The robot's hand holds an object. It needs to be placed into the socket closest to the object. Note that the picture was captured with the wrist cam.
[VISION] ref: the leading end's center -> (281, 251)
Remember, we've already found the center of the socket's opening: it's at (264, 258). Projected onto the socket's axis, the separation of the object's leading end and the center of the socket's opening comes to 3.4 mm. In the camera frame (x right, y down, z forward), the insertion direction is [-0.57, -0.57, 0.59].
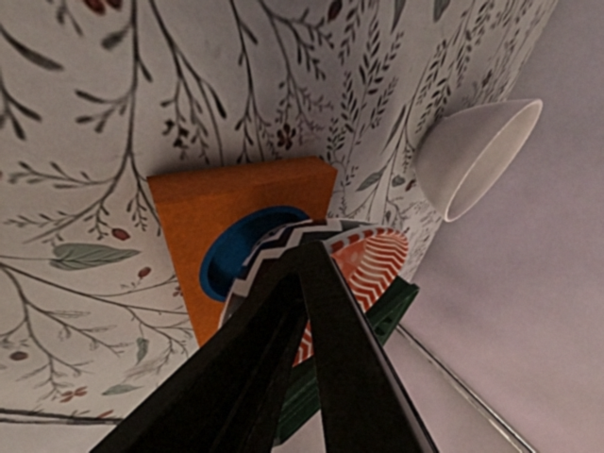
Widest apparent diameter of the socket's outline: 114 px
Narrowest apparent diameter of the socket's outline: 67 px
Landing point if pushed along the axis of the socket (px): (278, 247)

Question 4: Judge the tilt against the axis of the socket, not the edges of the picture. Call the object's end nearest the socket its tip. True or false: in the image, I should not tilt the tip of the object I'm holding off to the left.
False

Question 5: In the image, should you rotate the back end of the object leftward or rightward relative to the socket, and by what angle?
Rightward, 3°

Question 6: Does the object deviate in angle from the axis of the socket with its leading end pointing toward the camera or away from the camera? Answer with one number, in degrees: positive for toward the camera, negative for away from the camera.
0

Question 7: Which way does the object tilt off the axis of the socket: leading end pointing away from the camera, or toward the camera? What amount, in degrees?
0 degrees
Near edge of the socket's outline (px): (238, 228)
